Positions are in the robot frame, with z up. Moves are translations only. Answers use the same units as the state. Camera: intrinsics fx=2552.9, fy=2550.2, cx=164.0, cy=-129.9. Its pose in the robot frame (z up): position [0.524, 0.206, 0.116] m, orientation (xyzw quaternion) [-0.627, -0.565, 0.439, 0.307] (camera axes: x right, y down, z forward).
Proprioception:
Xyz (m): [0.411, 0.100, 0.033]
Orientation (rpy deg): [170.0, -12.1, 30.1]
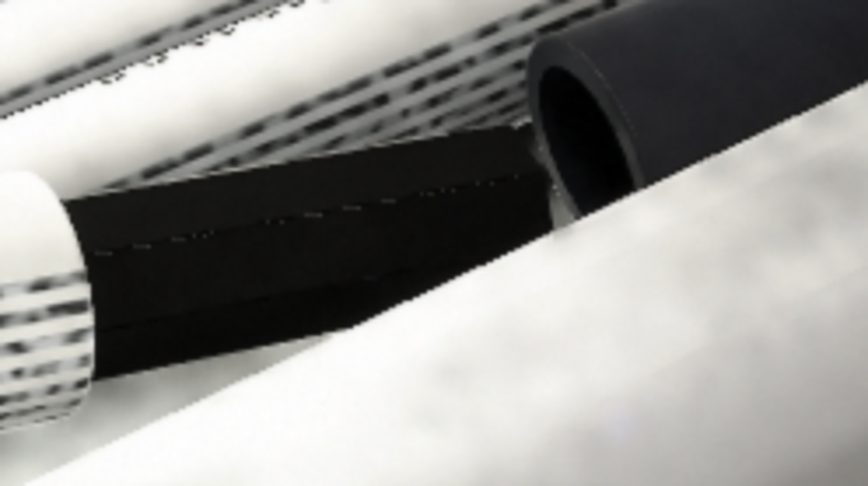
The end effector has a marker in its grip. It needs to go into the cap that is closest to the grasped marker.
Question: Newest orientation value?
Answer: [170.0, -12.1, 30.1]
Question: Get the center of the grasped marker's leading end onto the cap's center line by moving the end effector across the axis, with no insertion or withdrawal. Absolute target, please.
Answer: [0.408, 0.099, 0.033]
